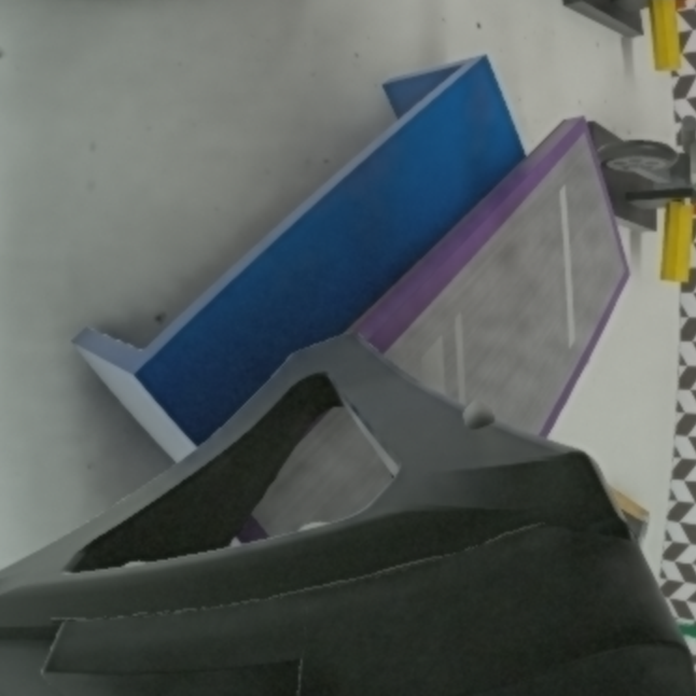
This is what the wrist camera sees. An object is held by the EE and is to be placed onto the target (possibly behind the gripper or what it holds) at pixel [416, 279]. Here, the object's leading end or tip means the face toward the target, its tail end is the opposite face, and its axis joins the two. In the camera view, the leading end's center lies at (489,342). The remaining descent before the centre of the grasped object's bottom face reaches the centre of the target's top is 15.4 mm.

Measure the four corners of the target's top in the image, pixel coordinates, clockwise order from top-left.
(131,374), (486,52), (554,228), (325,572)
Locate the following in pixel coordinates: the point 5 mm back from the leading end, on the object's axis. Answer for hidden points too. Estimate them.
(504,343)
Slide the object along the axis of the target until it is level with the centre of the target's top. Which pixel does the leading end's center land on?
(446,338)
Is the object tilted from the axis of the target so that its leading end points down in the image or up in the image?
down
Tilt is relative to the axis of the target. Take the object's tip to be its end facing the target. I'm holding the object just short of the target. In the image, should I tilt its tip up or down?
Up
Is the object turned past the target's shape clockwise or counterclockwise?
clockwise
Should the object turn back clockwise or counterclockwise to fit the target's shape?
counterclockwise
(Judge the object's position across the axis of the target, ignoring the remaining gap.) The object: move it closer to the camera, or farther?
Closer
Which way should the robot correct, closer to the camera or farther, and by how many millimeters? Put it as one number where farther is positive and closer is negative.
-15.5 mm
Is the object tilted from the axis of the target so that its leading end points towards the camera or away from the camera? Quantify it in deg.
towards, 0.3°
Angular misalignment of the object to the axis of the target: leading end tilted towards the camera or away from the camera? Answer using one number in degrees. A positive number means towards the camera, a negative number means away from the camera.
0.3
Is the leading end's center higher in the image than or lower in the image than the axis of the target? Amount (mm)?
lower, 16.4 mm
